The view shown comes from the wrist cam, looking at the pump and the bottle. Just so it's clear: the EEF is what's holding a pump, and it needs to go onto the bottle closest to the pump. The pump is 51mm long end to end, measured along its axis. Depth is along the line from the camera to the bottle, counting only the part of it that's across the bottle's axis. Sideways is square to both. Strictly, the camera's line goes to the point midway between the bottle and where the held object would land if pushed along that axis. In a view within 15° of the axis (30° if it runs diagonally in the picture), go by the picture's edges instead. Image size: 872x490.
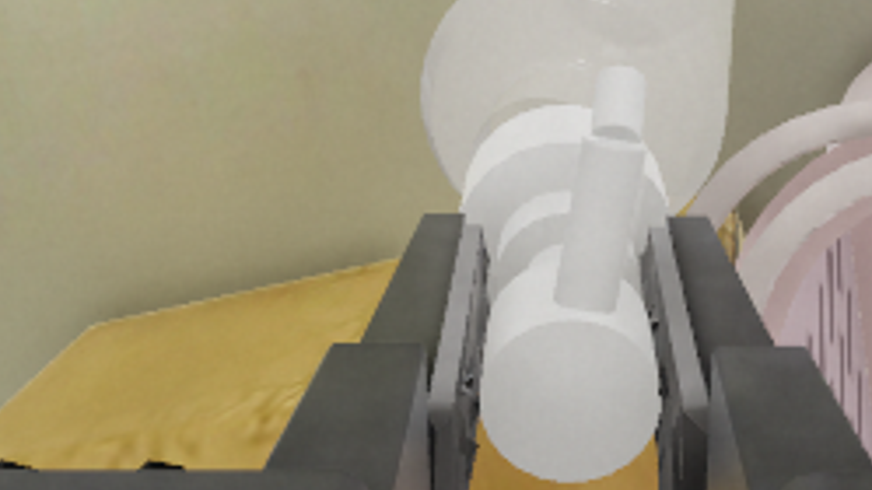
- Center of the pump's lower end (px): (563, 200)
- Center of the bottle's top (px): (558, 134)
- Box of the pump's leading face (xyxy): [463, 103, 663, 294]
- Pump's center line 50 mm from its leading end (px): (576, 382)
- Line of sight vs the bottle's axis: 21 deg
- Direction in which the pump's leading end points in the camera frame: [-0.02, -0.26, 0.96]
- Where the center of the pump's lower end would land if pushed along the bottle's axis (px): (582, 151)
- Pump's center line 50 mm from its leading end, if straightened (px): (480, 416)
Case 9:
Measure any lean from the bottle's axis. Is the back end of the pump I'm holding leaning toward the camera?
Yes.
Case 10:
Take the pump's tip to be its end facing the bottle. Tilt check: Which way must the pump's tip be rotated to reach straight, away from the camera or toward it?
The tip must be rotated 7° toward the camera.
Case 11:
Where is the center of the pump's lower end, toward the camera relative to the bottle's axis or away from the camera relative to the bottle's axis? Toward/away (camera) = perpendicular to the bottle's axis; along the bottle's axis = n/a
Away
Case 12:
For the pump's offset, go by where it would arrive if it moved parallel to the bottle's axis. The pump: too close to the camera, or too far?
Too far
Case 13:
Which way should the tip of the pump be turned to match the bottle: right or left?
Right
